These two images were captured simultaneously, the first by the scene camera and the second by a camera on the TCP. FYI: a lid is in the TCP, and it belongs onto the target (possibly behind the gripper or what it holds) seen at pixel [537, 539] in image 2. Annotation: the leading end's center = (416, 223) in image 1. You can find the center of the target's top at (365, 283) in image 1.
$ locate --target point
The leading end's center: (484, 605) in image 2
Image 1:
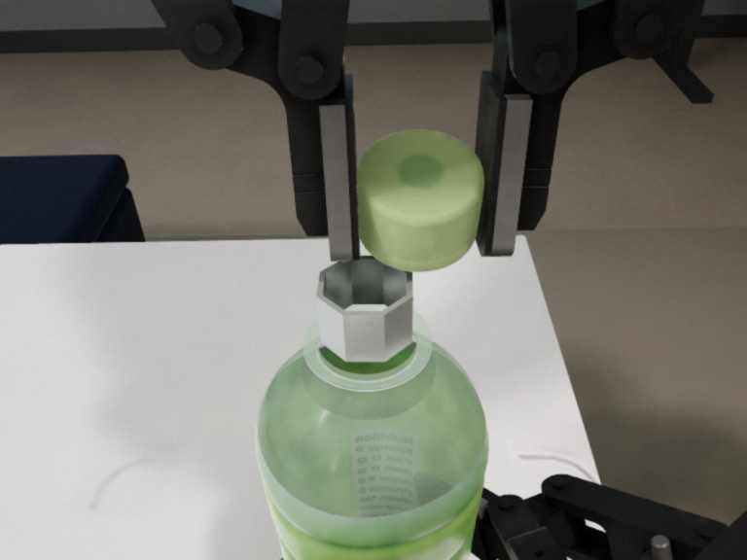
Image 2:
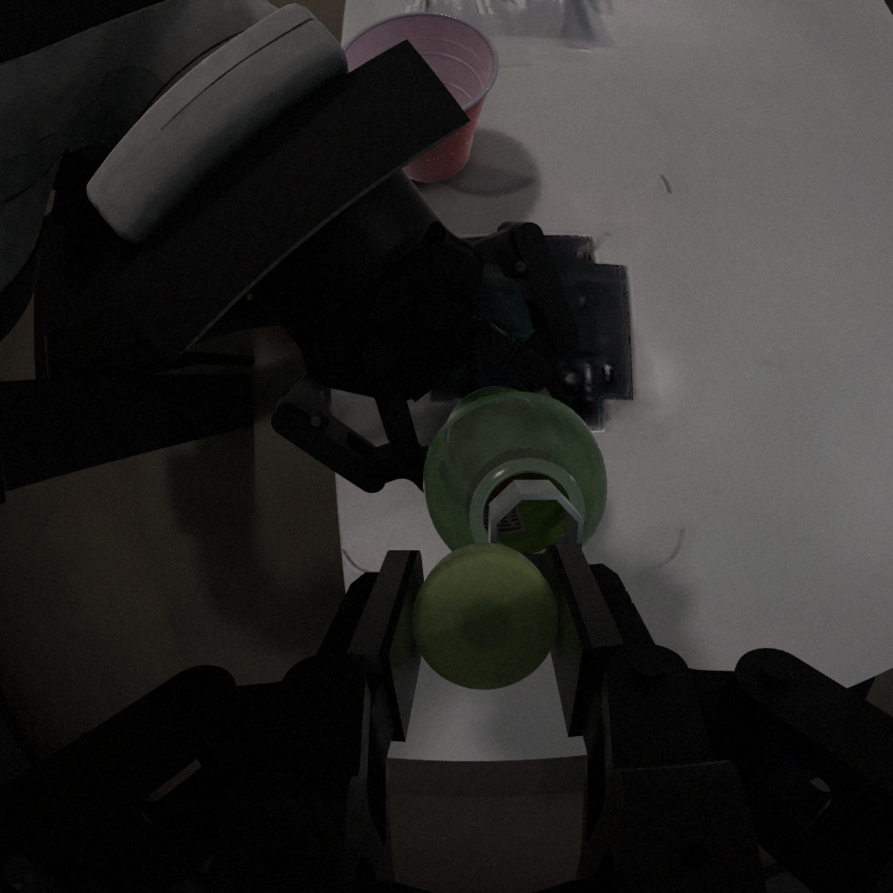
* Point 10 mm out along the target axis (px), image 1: (364, 249)
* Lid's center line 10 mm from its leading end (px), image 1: (418, 195)
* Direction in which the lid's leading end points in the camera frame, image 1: [0.01, 0.57, 0.83]
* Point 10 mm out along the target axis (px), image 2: (543, 555)
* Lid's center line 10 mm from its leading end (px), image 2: (485, 615)
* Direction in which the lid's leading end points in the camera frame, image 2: [0.08, 0.15, 0.99]
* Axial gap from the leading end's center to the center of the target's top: 8 mm
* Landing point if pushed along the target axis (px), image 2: (484, 589)
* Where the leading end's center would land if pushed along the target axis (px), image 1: (416, 250)

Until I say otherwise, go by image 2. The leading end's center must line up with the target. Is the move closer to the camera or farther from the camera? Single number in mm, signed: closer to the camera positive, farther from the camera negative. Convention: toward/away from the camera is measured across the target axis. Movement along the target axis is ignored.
10

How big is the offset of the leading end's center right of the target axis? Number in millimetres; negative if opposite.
-15

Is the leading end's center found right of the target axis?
No

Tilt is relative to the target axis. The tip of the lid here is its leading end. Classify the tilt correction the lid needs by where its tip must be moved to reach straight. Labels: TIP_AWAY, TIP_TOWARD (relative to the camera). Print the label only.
TIP_TOWARD

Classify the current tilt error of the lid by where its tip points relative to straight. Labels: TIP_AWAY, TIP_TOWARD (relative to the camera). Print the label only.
TIP_AWAY

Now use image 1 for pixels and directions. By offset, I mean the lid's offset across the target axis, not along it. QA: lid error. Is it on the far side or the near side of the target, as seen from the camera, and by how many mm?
Far side, 13 mm

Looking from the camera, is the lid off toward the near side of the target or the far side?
Far side
